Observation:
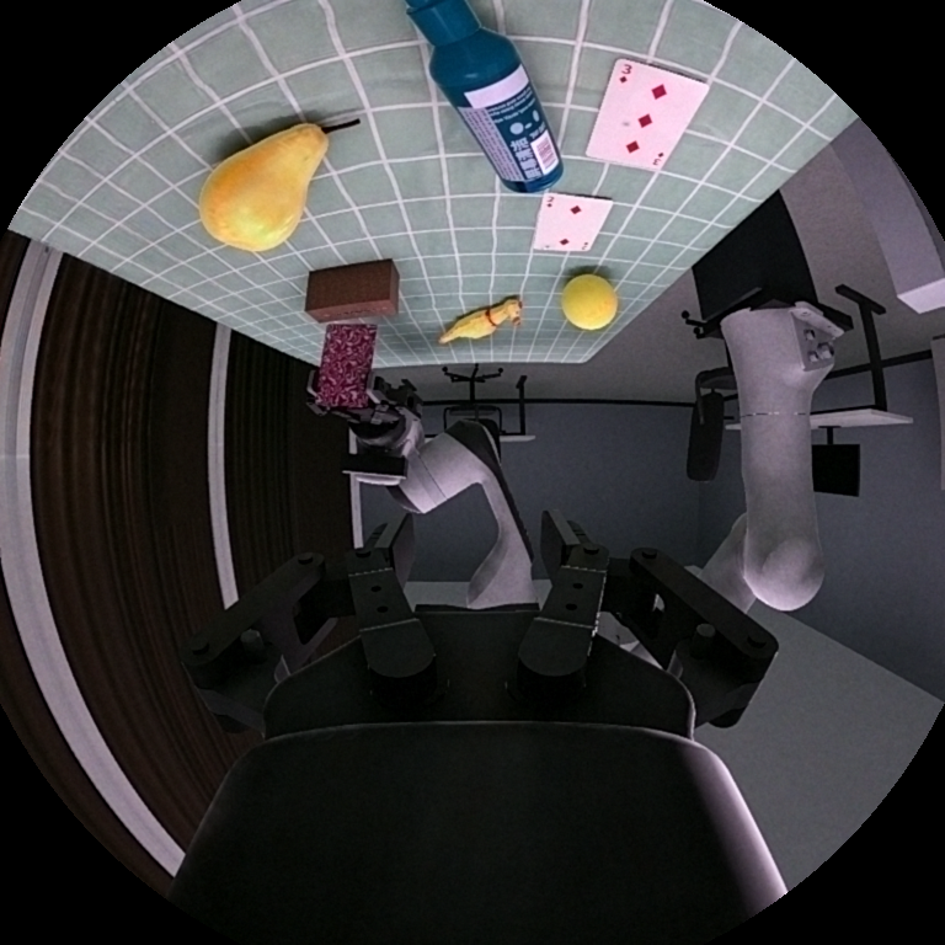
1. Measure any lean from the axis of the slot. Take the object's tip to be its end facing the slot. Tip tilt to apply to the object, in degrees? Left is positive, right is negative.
+6°
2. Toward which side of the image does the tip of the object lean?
Right
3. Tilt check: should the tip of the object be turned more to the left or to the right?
left
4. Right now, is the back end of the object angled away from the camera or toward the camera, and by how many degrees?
Away from the camera, 3 degrees
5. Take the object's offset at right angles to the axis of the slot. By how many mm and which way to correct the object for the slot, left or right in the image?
2 mm right
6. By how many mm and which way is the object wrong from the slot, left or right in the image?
2 mm left
